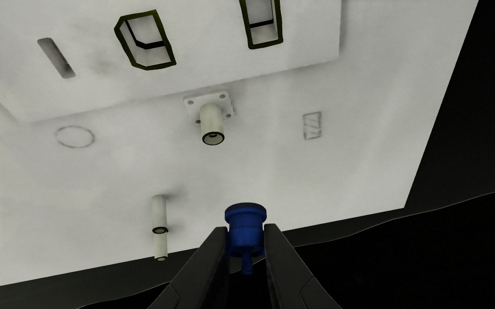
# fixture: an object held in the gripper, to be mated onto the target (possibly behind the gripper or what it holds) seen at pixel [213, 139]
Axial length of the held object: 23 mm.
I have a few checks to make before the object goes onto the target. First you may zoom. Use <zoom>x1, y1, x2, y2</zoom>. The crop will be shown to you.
<zoom>120, 40, 370, 290</zoom>
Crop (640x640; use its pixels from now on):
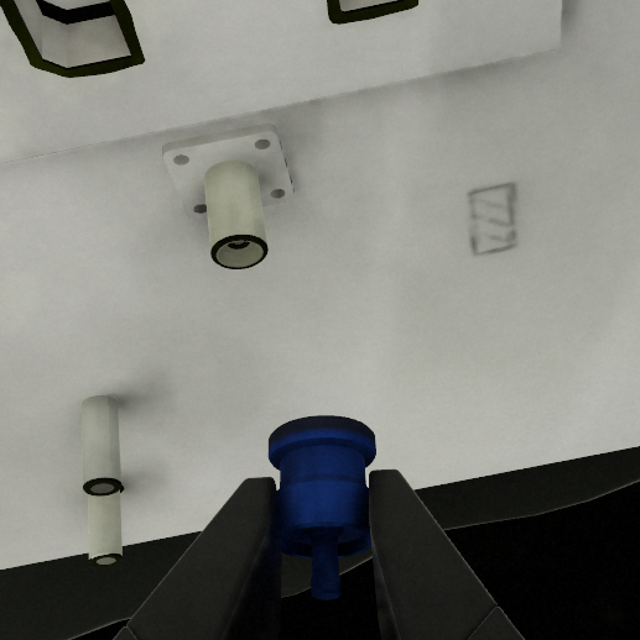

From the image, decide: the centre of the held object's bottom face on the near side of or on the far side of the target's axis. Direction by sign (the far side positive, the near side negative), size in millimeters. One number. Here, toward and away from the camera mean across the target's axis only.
4

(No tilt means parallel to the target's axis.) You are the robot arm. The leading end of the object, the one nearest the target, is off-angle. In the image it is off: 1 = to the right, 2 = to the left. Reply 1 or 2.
1
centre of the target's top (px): [240, 254]
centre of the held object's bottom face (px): [321, 436]
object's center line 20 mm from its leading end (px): [325, 577]
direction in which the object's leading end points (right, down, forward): [-0.02, -0.84, 0.54]
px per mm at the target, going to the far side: 3.9
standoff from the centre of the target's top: 30 mm
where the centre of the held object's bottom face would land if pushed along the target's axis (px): [294, 262]
